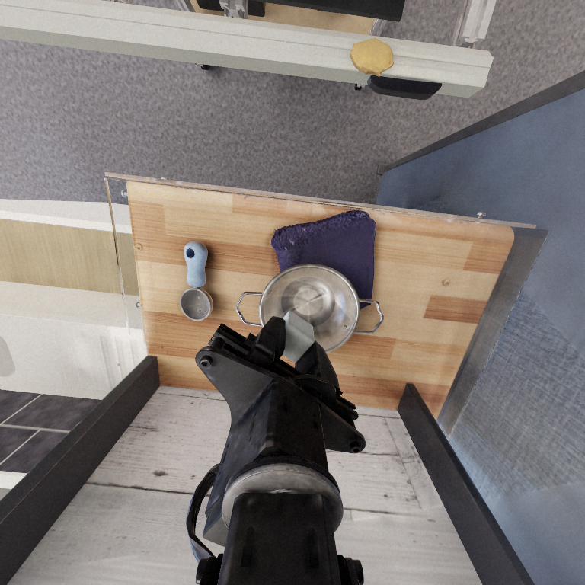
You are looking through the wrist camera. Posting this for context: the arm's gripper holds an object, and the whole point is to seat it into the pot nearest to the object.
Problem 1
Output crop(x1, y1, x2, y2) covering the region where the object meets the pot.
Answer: crop(210, 190, 420, 400)
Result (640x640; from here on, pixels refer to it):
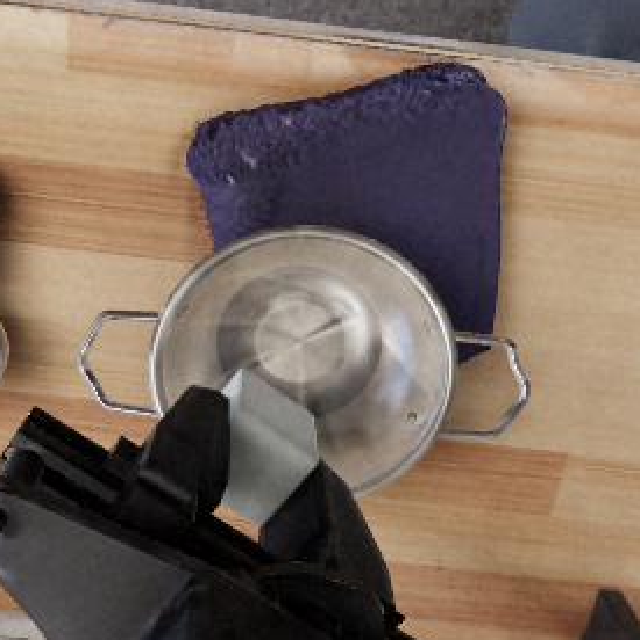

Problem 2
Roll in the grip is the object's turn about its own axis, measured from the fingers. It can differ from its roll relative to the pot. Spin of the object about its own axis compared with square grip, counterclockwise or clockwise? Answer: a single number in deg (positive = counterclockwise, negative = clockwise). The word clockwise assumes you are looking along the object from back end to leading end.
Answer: -1

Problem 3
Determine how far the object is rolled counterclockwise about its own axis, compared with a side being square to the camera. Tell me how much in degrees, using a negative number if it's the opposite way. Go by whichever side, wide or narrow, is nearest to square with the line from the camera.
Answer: -34

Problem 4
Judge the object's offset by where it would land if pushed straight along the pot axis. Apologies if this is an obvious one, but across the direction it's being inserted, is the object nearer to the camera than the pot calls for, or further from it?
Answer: nearer

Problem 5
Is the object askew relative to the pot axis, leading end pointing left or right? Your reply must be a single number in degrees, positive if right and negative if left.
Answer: 0
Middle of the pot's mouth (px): (302, 378)
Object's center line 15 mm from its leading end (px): (250, 451)
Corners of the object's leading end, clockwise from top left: (242, 364), (315, 414), (261, 477), (189, 430)
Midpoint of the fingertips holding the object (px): (242, 459)
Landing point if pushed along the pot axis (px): (253, 369)
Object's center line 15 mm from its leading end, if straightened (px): (250, 451)
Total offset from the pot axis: 15.7 mm
